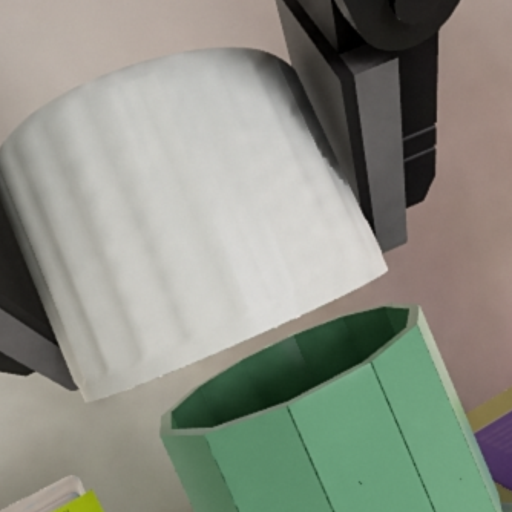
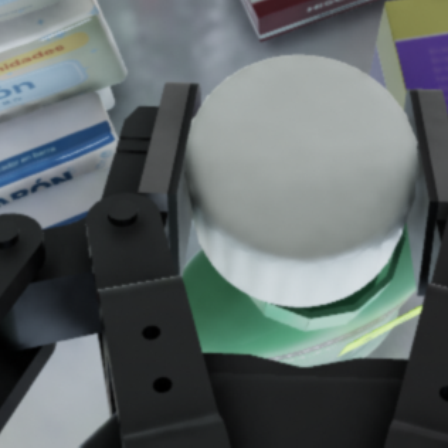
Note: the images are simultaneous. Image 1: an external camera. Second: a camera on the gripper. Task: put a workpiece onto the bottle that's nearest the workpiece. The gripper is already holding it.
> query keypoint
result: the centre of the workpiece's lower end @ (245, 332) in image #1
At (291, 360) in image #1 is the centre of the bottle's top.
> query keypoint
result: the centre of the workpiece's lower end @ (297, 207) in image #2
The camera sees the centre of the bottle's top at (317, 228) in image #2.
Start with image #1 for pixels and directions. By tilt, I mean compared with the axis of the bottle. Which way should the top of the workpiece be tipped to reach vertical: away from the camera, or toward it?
toward
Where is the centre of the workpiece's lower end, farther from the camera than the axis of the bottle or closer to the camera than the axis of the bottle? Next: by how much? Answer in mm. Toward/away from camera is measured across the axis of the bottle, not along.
farther, 3.5 mm
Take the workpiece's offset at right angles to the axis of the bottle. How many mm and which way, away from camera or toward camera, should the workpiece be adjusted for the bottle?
3.5 mm toward the camera.
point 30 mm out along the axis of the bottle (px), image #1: (200, 152)
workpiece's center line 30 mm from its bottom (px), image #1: (160, 135)
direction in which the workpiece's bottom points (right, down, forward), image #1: [0.40, 0.92, -0.02]
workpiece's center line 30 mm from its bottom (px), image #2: (303, 160)
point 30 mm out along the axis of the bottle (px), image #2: (325, 198)
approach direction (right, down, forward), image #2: [-0.01, 0.36, 0.93]
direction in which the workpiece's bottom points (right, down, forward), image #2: [-0.01, 0.43, 0.90]
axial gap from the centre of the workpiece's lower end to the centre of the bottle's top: 5.5 mm
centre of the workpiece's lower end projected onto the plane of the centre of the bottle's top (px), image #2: (296, 212)
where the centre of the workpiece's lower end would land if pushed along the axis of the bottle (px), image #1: (261, 368)
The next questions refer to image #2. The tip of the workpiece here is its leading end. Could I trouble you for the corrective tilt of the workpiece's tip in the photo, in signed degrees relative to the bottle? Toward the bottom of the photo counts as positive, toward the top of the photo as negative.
-5°
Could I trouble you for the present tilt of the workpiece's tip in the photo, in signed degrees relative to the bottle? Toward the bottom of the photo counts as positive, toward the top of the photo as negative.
+5°
